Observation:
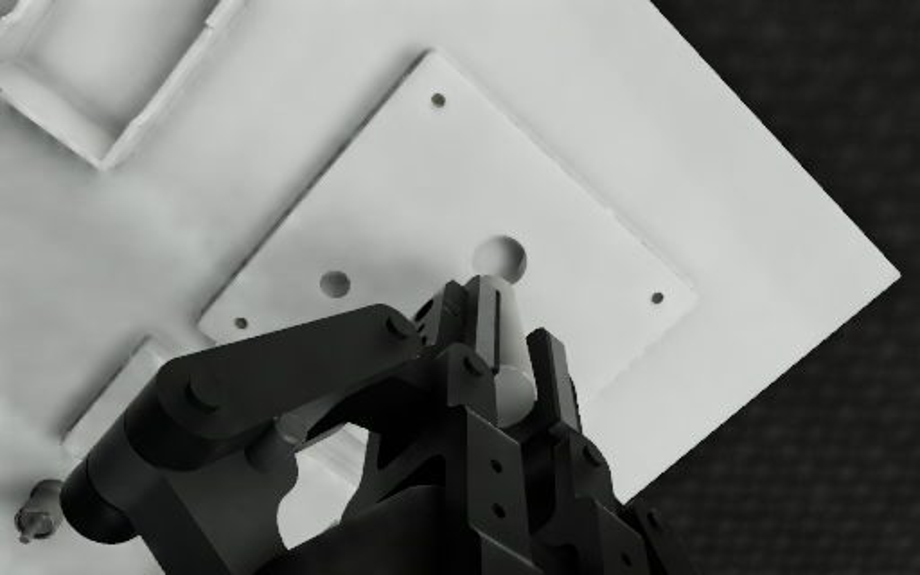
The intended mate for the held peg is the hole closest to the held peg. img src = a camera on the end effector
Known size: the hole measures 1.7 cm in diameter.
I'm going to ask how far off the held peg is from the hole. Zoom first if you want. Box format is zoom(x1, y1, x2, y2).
zoom(350, 240, 570, 460)
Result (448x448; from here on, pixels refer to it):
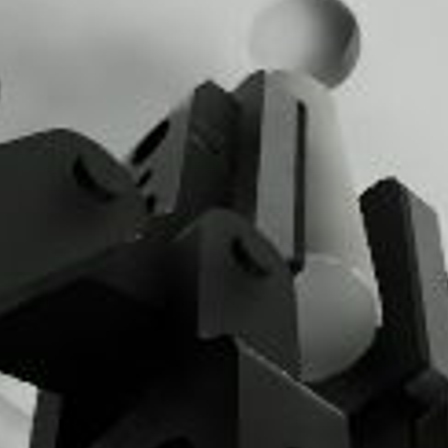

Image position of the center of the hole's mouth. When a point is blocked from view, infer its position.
(301, 44)

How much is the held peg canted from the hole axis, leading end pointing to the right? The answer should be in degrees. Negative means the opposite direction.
+1

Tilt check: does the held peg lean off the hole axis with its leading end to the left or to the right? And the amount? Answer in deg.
1° right

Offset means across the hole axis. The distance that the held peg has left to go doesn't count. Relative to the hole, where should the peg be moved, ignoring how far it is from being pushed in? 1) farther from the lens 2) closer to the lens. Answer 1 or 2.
2

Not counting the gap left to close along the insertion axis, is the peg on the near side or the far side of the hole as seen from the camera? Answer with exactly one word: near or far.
far

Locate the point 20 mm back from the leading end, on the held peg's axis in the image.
(290, 192)

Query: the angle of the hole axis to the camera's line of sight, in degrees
23

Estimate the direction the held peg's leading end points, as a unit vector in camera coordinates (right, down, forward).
[-0.03, -0.42, 0.91]

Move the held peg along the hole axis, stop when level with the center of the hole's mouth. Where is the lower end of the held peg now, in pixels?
(270, 69)

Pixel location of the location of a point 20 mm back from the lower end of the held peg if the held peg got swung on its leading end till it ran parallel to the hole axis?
(292, 191)

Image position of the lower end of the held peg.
(280, 122)
